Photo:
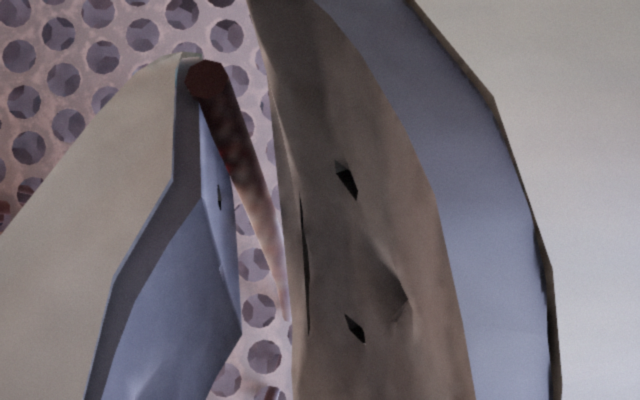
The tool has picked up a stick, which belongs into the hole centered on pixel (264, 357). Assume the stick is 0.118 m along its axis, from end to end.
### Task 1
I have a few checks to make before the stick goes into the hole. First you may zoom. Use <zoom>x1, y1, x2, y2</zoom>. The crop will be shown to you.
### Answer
<zoom>210, 190, 420, 400</zoom>
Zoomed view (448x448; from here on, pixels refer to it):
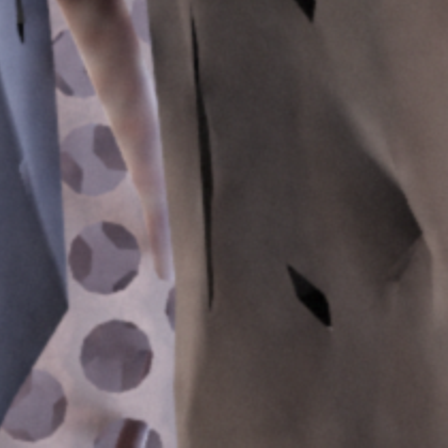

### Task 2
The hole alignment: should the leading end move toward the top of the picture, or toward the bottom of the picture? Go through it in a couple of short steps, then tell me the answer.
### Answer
Leading end at [168, 268], hole at [116, 356]
Gap along the axis ≈ 4.8 mm
Pushed straight in, it lands at [170, 262]
Its miss has a component of 93.9 px toward the top of the picture
Scale that way ≈ 9.16 px/mm
Offset = 93.9 / 9.16 = 10.3 mm
So: down

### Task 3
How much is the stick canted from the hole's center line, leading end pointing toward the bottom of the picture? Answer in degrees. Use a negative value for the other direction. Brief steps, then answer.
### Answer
Leading end at [168, 268]
50 mm back along its center line: [136, 174]
If it were straight, that would be at [135, 358]
The difference has a component of 181.0 px toward the top of the picture
At about 13.45 px/mm, that's 181.0 / 13.45 = 13.5 mm
Its rear end leans asin(13.5 / 50) = 16° that way, so its leading end points toward the bottom of the picture
So: 16

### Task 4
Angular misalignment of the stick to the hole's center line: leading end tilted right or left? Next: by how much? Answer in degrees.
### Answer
0 deg

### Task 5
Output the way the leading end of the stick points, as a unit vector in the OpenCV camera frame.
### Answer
[0.01, 0.30, 0.96]

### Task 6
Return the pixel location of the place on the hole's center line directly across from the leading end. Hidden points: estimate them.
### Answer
[112, 364]
